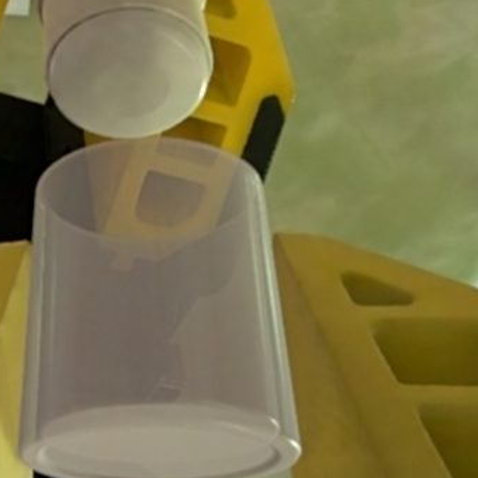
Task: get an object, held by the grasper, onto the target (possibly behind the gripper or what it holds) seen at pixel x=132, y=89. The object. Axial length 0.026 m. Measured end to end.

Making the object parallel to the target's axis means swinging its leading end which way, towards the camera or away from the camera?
away
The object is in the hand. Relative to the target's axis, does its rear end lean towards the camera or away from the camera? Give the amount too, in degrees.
away, 12 degrees
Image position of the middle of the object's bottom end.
[148, 193]
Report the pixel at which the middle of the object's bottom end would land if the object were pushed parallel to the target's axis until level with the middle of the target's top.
[134, 92]
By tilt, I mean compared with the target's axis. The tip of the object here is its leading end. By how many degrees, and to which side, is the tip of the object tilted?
6° to the right
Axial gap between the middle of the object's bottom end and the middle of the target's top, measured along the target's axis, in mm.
16.2 mm
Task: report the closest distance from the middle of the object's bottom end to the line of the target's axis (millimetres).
0.5 mm
